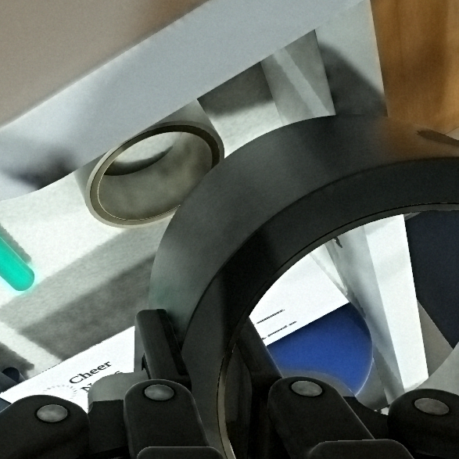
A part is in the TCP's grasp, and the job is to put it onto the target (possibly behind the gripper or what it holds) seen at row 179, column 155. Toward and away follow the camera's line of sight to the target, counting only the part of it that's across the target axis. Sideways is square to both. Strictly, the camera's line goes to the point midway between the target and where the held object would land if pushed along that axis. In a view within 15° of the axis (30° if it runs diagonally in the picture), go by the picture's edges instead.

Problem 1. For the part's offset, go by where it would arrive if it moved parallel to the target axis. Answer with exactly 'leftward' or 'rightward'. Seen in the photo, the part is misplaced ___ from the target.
rightward

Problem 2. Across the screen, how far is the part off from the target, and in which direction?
26.8 mm to the right

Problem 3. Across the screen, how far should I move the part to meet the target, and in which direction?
26.8 mm to the left

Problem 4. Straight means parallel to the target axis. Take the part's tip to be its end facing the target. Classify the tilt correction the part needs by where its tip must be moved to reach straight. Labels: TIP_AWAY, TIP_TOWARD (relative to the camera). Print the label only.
TIP_TOWARD
